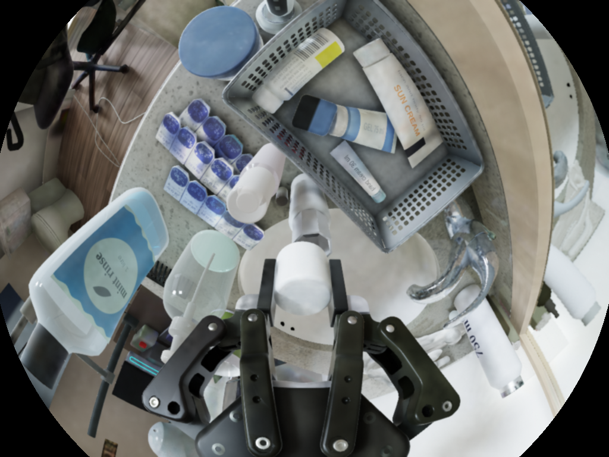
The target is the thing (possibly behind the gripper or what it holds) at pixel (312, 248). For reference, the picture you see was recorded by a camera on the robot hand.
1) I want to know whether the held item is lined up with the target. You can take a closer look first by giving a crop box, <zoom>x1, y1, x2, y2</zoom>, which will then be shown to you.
<zoom>240, 200, 350, 310</zoom>
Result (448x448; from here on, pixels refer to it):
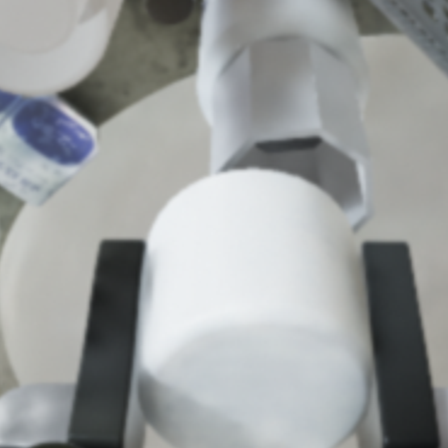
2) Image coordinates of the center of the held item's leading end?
[251, 251]
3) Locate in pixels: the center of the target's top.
[293, 198]
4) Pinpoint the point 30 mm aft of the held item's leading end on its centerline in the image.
[255, 381]
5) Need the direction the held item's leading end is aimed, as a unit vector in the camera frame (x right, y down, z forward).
[-0.03, -0.48, 0.88]
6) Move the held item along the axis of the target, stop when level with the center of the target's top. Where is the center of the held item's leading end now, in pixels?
[250, 225]
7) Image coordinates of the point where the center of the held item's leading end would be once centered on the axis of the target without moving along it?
[295, 223]
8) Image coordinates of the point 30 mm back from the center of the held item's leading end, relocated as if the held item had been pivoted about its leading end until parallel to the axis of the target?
[253, 389]
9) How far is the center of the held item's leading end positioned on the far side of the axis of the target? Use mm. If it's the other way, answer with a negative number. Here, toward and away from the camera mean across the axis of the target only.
+5
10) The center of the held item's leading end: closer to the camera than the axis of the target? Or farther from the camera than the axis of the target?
Farther
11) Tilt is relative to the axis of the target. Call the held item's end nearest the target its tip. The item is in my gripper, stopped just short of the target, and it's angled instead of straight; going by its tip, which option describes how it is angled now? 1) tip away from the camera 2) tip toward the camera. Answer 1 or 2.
1
